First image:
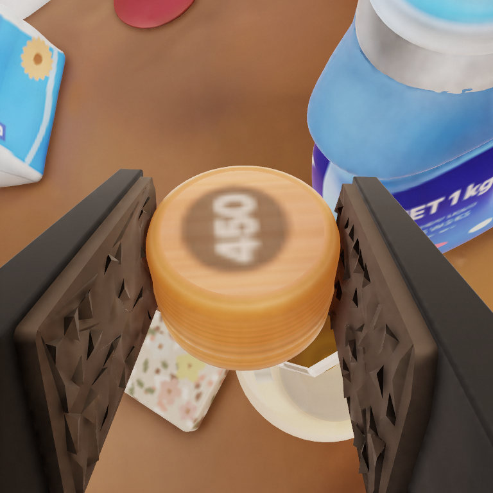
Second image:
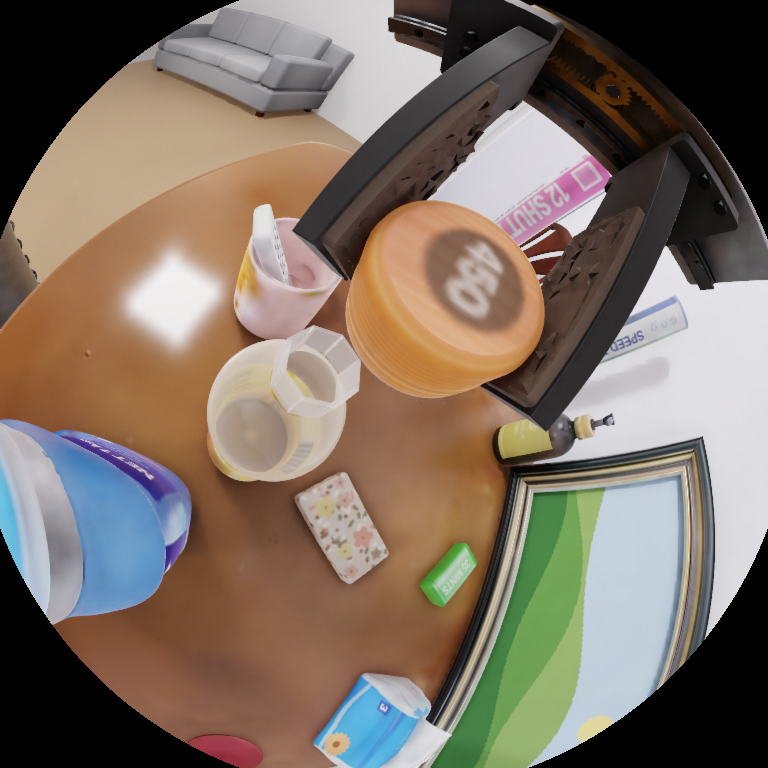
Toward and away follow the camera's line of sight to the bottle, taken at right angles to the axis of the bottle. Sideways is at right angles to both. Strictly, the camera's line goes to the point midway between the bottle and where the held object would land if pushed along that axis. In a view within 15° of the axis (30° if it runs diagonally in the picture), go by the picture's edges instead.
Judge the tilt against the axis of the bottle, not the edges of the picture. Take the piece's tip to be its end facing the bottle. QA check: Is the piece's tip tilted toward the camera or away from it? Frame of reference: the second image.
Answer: The tip is tilted 21.5° away from the camera.
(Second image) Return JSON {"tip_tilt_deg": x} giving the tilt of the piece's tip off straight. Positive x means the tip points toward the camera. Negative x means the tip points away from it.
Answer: {"tip_tilt_deg": -21.5}
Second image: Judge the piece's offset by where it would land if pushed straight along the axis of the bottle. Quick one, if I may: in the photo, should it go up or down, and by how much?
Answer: Up, 6 mm
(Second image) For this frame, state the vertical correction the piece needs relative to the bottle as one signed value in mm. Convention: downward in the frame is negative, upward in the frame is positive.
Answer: +6 mm
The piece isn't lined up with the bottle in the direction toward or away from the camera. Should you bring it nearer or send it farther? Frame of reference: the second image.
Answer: Nearer
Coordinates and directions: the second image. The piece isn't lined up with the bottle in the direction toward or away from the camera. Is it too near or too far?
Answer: Too far
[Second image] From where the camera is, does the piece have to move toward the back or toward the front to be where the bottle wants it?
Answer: front
